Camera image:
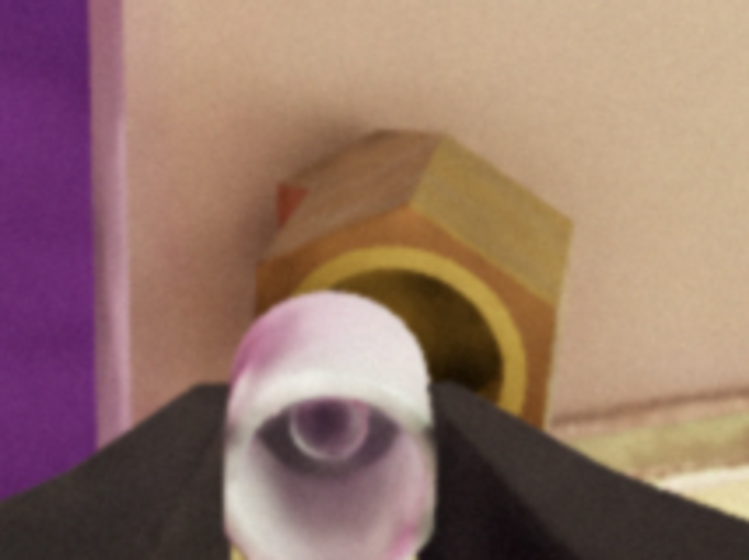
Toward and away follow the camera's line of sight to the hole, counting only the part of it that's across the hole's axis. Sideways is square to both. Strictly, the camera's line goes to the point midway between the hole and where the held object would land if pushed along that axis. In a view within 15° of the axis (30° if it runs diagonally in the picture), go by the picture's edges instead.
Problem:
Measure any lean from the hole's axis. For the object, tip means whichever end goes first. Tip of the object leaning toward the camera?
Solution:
No
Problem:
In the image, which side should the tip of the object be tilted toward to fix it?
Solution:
Right
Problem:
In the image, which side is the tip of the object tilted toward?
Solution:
Left
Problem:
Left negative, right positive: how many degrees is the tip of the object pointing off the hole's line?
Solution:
-11°
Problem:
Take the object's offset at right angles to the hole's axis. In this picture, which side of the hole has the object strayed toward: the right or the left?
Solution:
It has strayed toward the left.
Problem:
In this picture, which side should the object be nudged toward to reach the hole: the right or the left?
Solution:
It should be nudged toward the right.
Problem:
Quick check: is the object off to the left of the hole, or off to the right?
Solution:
It's off to the left.
